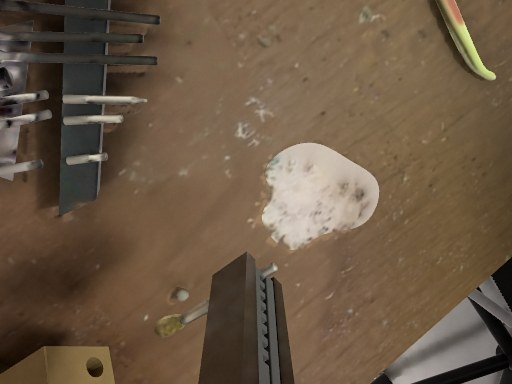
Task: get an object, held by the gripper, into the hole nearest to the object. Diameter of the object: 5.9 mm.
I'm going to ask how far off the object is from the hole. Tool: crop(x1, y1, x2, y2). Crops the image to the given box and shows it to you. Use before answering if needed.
crop(50, 204, 230, 384)
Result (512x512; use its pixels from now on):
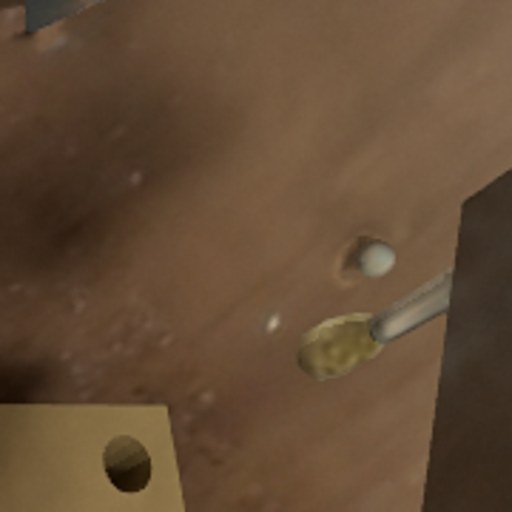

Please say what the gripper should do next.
Move the object 1.6 mm closer to the camera. Then push it straight in.
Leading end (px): [305, 363]
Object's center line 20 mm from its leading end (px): [441, 284]
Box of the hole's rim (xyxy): [102, 435, 152, 493]
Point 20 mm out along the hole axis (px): [246, 395]
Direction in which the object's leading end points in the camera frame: [-0.76, 0.51, 0.41]
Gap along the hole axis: 27.7 mm
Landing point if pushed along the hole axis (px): [138, 460]
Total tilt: 0 degrees
